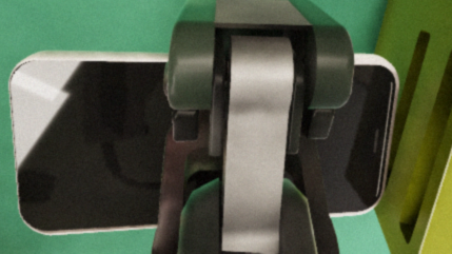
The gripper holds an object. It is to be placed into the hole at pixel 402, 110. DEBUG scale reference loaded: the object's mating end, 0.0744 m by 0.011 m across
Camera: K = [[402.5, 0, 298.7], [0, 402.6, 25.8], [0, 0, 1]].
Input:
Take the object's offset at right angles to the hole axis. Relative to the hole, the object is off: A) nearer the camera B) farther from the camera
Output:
A
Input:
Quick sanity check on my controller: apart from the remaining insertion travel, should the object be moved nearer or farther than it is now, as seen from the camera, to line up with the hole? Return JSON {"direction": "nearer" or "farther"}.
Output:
{"direction": "farther"}
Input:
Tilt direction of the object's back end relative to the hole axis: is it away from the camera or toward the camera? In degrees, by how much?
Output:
Toward, 5°
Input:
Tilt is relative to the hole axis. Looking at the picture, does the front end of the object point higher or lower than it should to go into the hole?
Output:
higher
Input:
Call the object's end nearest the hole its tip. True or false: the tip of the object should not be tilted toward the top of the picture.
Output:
True
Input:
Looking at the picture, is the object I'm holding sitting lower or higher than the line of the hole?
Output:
lower
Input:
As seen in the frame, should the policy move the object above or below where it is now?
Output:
Above
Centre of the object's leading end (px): (388, 135)
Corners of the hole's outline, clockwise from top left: (420, 28), (431, 34), (385, 193), (377, 177)
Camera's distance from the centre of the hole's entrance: 19.6 cm
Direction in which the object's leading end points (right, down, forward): [0.98, 0.04, 0.21]
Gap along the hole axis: 6 mm
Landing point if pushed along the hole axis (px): (400, 137)
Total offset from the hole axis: 12 mm
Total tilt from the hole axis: 12°
